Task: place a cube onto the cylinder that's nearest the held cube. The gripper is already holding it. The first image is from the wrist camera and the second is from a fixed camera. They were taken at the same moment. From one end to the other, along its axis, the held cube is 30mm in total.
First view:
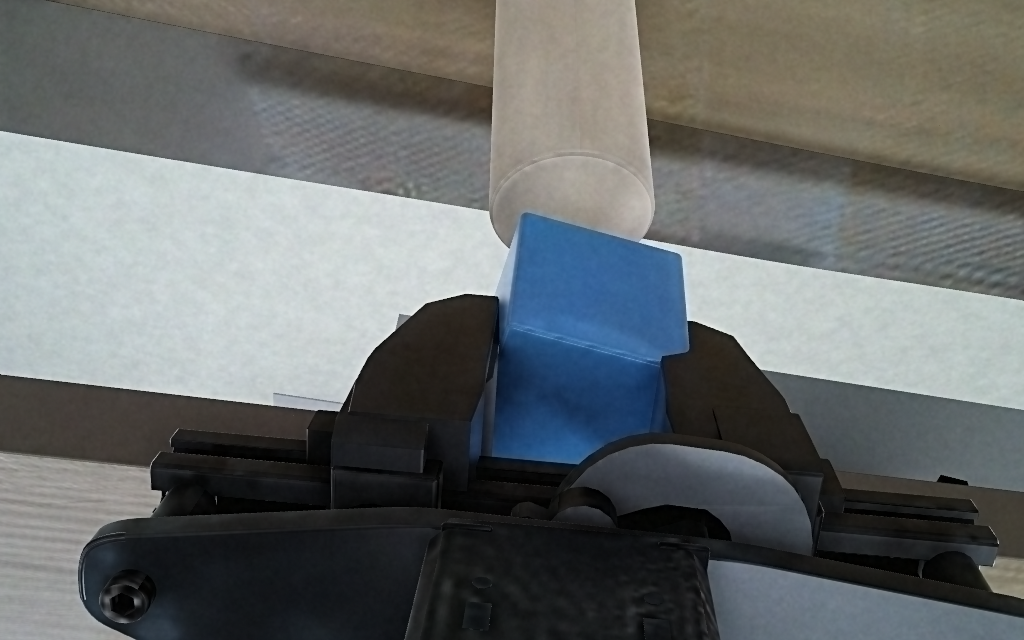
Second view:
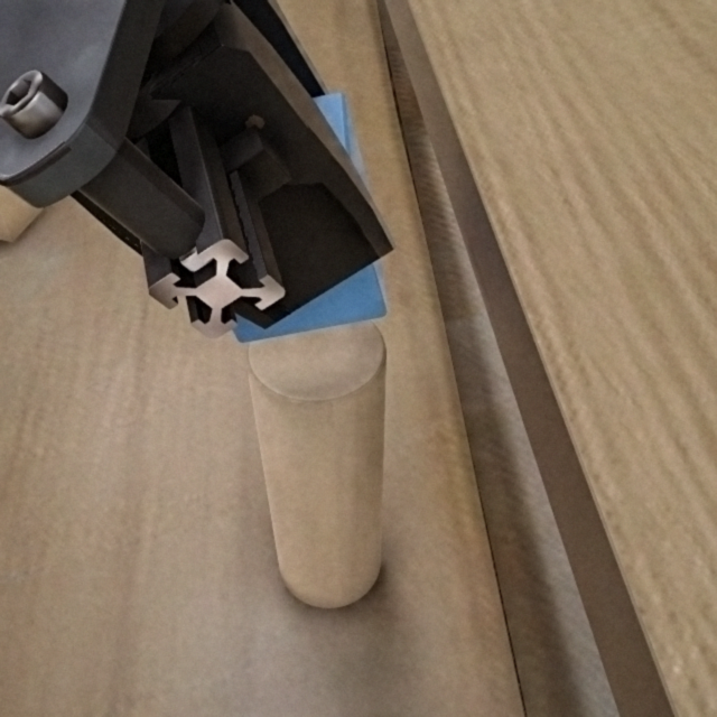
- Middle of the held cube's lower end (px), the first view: (577, 299)
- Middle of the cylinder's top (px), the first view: (571, 215)
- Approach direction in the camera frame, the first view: [0.01, -0.77, 0.63]
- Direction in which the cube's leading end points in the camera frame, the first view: [0.08, -0.60, 0.79]
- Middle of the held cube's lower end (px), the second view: (310, 276)
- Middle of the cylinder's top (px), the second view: (316, 348)
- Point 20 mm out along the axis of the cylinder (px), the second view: (311, 276)
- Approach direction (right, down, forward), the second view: [0.01, 0.68, 0.73]
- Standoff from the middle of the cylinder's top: 19.6 mm
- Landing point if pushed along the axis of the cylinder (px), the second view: (315, 346)
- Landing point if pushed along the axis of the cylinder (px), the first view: (574, 215)

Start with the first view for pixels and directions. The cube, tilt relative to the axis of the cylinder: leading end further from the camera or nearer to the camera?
Further

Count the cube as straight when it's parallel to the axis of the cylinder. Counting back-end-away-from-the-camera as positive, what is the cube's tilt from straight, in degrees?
-14 degrees

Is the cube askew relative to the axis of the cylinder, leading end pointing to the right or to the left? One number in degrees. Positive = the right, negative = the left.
3

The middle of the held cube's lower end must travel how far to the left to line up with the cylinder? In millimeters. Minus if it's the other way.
0.5

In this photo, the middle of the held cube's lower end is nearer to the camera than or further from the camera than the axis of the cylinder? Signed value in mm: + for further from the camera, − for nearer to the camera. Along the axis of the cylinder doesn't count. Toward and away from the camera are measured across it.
0.0

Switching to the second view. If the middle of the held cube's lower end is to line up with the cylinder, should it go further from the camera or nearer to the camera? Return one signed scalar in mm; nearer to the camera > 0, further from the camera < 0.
0.5

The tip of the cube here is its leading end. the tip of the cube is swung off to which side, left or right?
right

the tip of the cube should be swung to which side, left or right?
left
